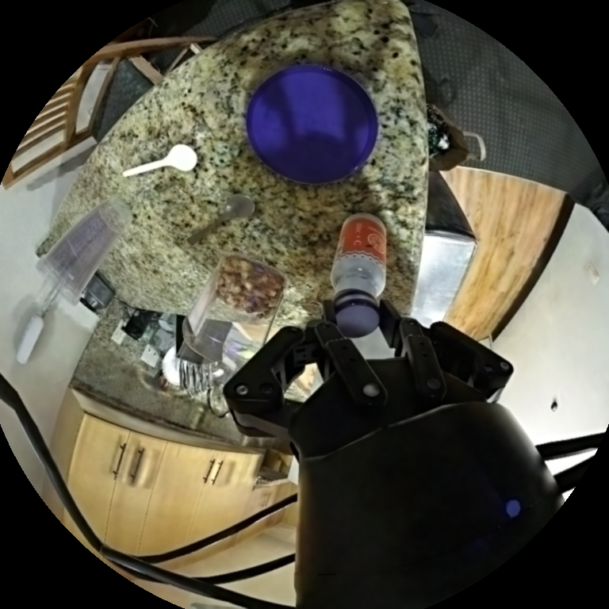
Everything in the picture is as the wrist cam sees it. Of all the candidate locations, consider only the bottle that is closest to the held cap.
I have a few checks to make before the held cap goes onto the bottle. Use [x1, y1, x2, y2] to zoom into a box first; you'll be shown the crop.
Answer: [280, 260, 380, 360]
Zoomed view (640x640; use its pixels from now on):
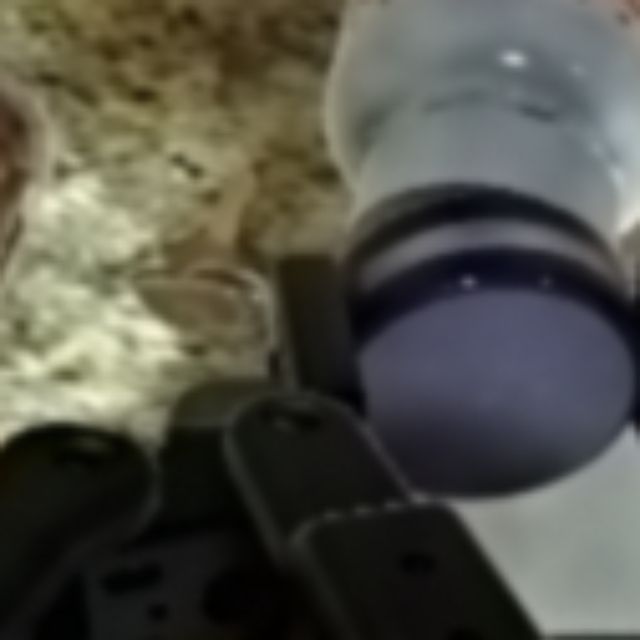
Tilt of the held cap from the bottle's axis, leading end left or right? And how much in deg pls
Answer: 13° left
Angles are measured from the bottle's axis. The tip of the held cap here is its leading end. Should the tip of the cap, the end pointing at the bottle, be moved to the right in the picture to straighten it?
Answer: Yes
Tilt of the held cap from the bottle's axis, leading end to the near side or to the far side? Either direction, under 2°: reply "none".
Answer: Far side
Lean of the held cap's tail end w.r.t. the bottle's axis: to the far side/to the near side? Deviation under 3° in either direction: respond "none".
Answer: Near side
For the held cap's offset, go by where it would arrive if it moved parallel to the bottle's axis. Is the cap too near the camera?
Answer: Yes
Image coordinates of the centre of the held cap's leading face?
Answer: [473, 316]
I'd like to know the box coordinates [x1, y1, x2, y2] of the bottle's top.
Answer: [342, 184, 614, 349]
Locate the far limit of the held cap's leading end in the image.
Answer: [463, 423]
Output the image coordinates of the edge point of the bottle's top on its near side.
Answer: [491, 184]
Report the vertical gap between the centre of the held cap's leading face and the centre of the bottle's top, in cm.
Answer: 0.8
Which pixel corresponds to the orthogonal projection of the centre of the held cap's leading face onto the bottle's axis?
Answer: [469, 326]
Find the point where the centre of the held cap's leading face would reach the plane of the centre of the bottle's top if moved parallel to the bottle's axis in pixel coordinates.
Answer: [481, 262]
